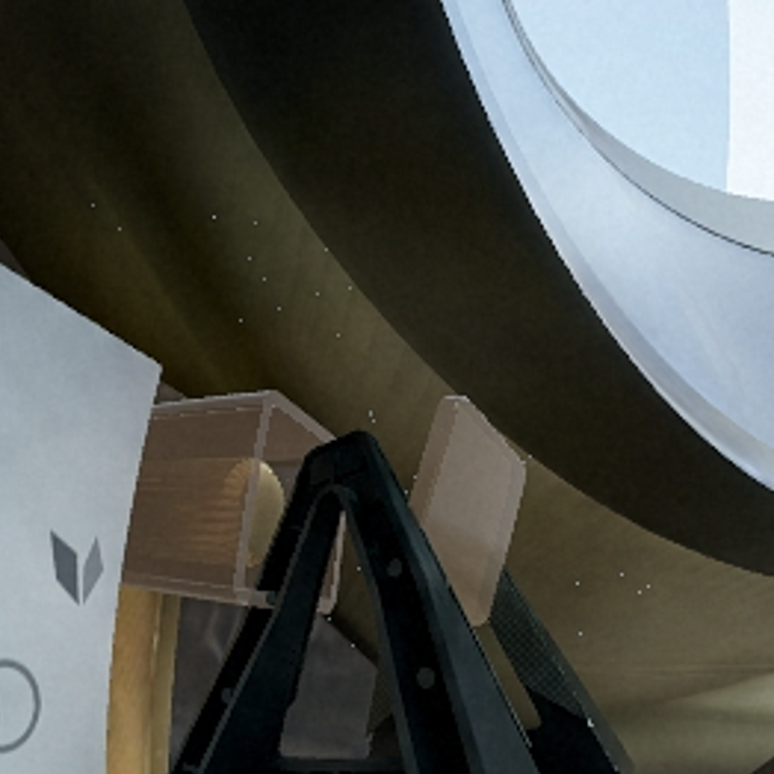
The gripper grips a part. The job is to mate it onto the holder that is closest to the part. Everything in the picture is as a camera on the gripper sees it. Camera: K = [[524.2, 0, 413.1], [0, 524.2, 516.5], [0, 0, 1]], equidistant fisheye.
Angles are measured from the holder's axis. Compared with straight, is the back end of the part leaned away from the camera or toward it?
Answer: Toward the camera
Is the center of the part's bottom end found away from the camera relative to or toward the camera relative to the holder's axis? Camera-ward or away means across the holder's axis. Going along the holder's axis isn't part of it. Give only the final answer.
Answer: Away
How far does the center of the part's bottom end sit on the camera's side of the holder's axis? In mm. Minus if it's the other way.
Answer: -11
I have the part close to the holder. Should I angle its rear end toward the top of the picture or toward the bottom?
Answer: Top
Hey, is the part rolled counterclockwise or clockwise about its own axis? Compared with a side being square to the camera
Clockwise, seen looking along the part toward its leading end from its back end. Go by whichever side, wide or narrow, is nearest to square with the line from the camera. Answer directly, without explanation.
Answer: Clockwise
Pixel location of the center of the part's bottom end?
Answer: (460, 521)
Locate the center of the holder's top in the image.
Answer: (303, 513)
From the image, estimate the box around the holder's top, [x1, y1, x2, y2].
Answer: [231, 381, 354, 615]
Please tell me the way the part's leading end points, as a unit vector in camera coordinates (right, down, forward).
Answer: [-0.83, -0.16, 0.53]
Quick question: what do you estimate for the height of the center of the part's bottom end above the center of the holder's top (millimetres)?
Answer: 29
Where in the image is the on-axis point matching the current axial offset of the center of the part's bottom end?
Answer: (447, 517)
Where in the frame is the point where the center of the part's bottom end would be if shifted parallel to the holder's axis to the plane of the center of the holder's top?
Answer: (328, 516)
